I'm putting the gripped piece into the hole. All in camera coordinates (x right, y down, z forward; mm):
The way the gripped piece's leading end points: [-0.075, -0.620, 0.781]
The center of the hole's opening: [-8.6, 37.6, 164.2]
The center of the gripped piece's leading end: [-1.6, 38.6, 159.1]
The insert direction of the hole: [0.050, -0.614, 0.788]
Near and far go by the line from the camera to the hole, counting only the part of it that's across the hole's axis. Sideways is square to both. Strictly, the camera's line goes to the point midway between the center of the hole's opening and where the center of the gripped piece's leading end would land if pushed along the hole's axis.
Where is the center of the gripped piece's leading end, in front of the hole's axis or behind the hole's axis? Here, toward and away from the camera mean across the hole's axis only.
In front

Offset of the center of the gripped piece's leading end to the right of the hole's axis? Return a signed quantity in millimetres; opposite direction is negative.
7.0

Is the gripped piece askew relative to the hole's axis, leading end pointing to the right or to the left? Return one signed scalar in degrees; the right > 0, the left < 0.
-7

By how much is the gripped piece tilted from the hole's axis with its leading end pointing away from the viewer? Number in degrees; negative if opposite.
0
